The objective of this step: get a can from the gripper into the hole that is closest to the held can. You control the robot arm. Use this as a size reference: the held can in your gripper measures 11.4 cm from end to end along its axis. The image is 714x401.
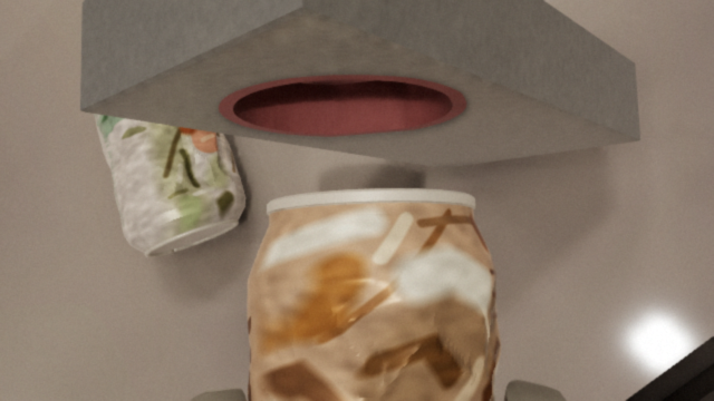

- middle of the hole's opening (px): (343, 112)
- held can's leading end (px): (370, 202)
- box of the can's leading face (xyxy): [267, 188, 475, 211]
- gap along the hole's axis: 28.7 mm
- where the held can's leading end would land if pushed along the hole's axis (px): (367, 97)
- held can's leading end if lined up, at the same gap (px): (346, 207)

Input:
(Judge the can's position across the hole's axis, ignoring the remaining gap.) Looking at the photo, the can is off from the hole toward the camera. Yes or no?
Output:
Yes

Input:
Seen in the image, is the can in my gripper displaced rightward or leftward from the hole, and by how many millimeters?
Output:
Rightward, 6.9 mm

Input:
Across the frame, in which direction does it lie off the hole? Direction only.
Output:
right

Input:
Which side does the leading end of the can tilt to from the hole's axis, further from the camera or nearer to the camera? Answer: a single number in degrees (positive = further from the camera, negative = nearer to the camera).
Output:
+1
